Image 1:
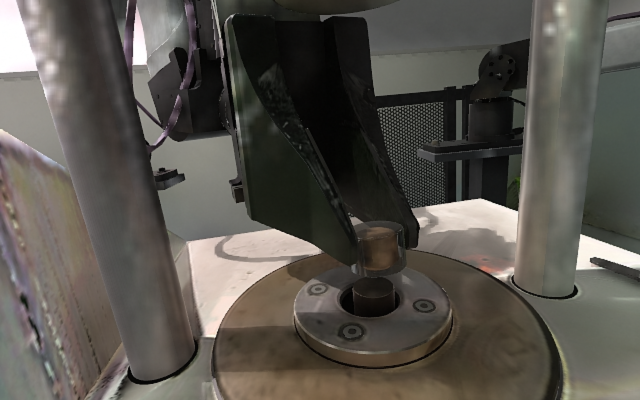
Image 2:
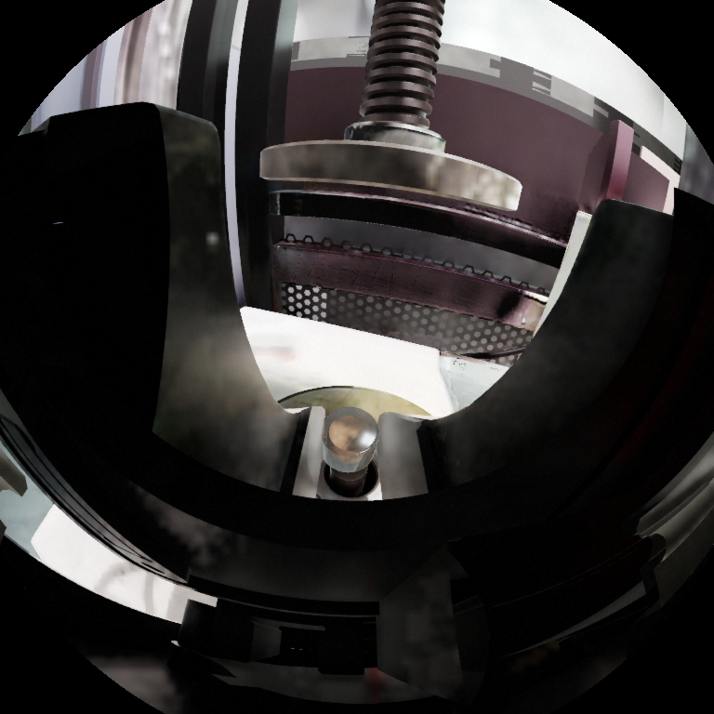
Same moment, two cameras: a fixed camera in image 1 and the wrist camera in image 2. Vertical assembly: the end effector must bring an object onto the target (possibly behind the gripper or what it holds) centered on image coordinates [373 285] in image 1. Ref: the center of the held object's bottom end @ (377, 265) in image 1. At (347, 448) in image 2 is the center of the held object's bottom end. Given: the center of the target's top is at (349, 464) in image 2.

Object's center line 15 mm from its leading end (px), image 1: (373, 232)
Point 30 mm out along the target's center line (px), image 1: (369, 222)
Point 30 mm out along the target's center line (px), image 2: (354, 426)
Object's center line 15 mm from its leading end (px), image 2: (349, 431)
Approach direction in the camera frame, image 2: [-0.09, 0.78, 0.61]
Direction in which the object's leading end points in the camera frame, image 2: [-0.09, 0.73, 0.68]
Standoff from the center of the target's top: 1.04 cm
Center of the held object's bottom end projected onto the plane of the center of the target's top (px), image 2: (346, 460)
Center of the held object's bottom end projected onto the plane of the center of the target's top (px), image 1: (378, 286)
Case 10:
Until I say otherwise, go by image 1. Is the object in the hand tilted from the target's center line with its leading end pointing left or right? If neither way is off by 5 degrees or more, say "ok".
ok
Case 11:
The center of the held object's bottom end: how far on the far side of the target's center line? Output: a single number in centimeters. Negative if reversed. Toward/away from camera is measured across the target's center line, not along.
-0.10
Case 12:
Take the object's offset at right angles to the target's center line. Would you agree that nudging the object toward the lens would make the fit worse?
Yes
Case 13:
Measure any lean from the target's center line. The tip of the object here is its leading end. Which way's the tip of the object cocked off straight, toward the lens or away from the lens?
Toward
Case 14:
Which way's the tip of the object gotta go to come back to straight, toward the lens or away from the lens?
Away
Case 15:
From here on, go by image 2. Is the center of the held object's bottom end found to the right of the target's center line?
No
